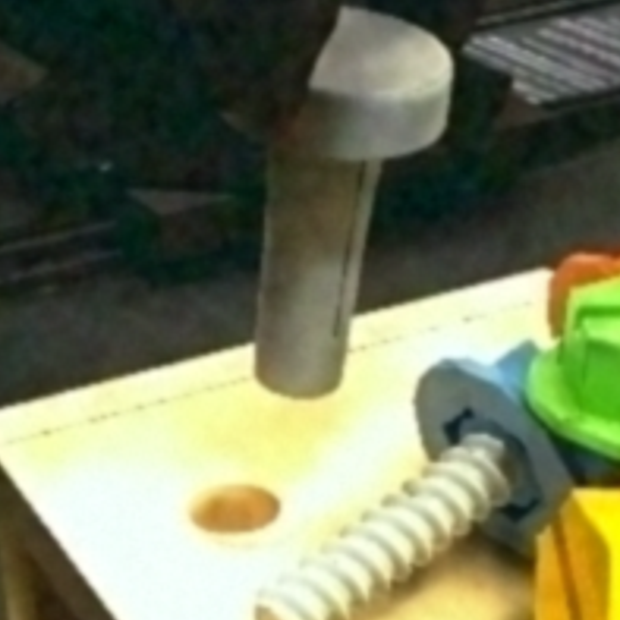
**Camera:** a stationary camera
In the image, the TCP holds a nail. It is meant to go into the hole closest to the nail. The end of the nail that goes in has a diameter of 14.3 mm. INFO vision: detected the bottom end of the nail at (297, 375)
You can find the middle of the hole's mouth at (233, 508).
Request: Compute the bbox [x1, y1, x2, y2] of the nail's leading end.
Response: [252, 350, 342, 400]
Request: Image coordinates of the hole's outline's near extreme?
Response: (233, 534)
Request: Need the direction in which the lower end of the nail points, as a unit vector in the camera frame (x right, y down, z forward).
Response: [-0.07, 0.84, 0.54]
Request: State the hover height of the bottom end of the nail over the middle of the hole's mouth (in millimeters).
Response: 23.0 mm
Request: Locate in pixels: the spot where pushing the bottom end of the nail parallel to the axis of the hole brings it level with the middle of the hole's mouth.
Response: (301, 500)
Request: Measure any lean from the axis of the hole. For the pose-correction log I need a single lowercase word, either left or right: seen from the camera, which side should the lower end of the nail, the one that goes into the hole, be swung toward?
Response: right
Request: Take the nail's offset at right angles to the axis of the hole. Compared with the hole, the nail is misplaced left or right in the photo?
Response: Right
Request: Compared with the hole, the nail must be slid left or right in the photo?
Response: Left
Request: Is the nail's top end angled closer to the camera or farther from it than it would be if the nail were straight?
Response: It's angled closer to the camera.
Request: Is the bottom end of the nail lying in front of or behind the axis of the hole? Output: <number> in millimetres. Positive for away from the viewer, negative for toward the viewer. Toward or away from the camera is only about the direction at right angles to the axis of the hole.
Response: 1.5
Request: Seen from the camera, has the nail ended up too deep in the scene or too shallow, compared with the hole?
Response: Too deep
